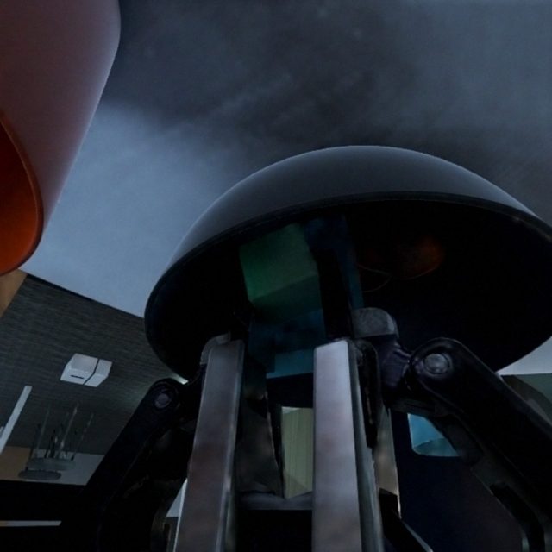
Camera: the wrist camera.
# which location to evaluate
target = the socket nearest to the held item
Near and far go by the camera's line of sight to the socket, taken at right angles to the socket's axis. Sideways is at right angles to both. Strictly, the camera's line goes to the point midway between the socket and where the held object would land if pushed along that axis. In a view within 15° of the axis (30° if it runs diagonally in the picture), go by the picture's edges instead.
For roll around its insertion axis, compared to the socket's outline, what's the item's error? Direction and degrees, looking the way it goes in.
Counterclockwise 14°

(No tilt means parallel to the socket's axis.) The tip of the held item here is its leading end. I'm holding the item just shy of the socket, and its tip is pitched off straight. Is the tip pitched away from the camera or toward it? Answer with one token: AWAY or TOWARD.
AWAY

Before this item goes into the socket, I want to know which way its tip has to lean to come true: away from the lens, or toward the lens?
Toward the lens

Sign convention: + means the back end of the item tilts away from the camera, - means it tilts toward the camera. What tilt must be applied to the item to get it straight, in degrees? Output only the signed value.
+9

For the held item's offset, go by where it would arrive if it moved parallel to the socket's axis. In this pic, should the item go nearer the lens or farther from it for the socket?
Nearer

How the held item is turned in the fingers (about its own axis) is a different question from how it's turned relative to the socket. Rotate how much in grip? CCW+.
-12°

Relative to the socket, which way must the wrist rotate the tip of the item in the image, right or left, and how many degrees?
Right, 4 degrees
